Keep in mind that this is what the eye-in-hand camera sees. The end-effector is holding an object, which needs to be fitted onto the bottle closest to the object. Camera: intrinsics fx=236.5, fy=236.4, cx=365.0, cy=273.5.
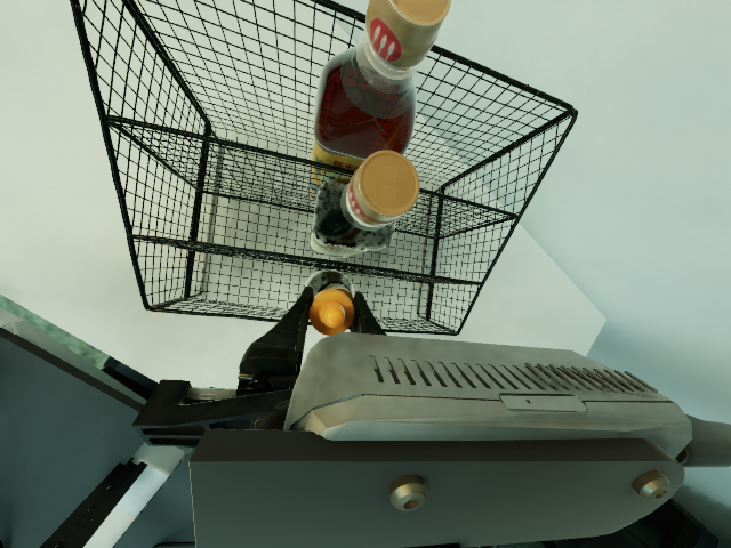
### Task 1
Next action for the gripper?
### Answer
Swing the object's back end 3 degrees to the right and 4 degrees toward the bottom of the picture, pivoting on its leading end. Move the object 9.9 mm to the right and 1.4 mm toward the top of the picture. Then push it straight on.
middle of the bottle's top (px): (339, 303)
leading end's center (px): (330, 310)
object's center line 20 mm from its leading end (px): (332, 313)
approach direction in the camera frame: [-0.26, -0.03, 0.97]
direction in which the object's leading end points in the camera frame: [-0.20, 0.05, 0.98]
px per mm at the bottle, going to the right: 1.2
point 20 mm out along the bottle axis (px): (343, 307)
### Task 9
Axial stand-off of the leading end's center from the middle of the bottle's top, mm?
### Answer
Unclear from nearly end-on: about 17 to 38 mm. A look from the side would settle it.
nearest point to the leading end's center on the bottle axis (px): (344, 308)
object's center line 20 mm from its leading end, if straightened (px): (334, 315)
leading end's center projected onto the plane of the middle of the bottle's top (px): (327, 305)
